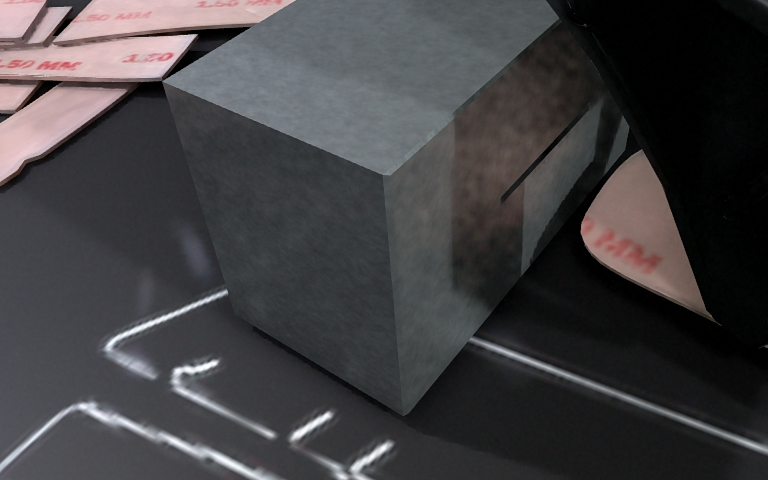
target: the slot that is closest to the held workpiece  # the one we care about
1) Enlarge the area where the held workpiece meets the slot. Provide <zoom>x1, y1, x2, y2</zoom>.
<zoom>480, 70, 720, 310</zoom>
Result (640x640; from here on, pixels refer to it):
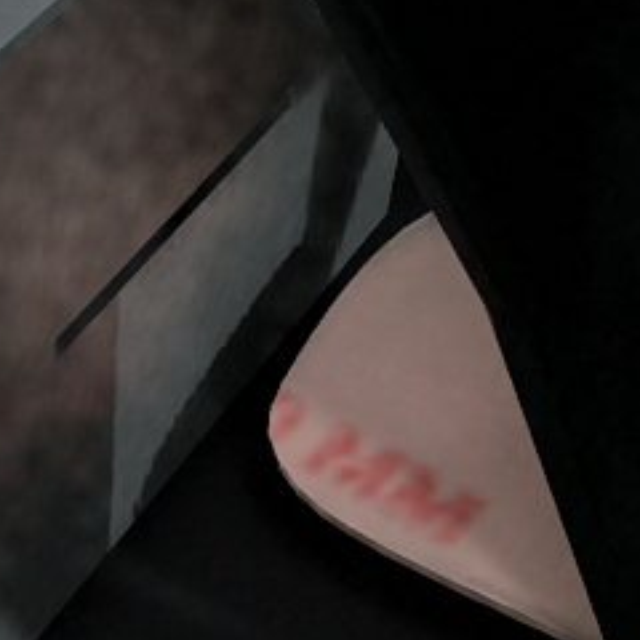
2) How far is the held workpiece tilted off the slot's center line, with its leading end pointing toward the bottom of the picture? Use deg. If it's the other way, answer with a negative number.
+1
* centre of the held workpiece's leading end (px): (321, 324)
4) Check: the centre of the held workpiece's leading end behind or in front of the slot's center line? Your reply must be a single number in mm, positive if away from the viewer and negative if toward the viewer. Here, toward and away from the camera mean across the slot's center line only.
+22.6
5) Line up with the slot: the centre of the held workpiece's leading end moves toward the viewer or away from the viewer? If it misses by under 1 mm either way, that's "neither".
toward
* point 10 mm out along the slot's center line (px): (288, 253)
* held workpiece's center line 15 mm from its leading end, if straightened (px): (476, 382)
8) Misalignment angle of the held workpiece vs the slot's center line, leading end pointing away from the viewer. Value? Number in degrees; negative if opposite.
+4
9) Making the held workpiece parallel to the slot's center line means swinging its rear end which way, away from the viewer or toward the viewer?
away
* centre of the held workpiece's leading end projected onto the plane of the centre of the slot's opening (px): (234, 292)
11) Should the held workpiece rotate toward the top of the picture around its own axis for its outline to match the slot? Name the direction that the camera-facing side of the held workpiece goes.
yes
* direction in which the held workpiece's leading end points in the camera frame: [-0.77, -0.36, 0.53]
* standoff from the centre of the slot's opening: 8.9 mm
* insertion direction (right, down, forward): [-0.80, -0.38, 0.47]
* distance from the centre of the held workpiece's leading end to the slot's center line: 23.1 mm
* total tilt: 4 degrees
